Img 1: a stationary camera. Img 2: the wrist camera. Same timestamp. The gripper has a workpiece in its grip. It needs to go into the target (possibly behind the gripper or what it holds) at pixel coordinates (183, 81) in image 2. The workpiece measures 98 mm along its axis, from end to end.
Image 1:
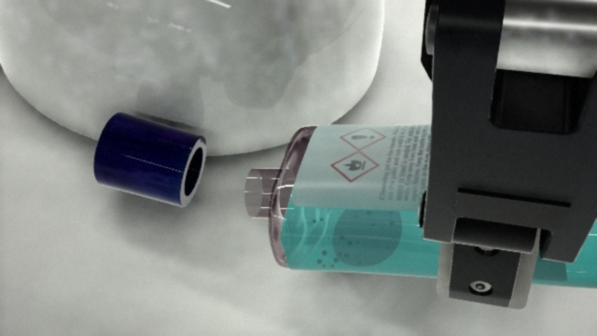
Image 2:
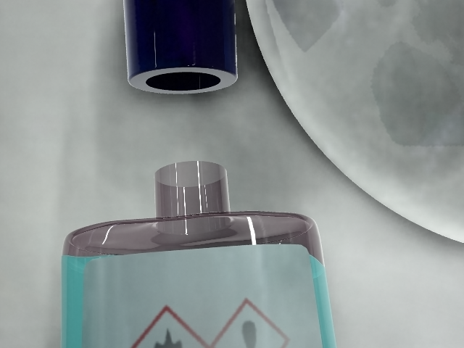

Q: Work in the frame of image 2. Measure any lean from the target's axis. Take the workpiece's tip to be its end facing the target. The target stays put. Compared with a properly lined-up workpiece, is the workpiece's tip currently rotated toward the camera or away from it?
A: The tip is rotated 17° away from the camera.
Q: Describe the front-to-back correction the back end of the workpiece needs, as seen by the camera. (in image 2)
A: Leaning away from the camera
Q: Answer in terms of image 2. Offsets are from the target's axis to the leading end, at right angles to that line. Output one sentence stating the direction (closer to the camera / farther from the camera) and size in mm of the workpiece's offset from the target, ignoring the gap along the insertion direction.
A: The workpiece is 2.6 mm farther from the camera.
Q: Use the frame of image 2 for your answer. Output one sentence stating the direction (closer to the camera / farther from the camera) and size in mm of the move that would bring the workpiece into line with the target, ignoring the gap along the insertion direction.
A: Move it 2.6 mm closer to the camera.
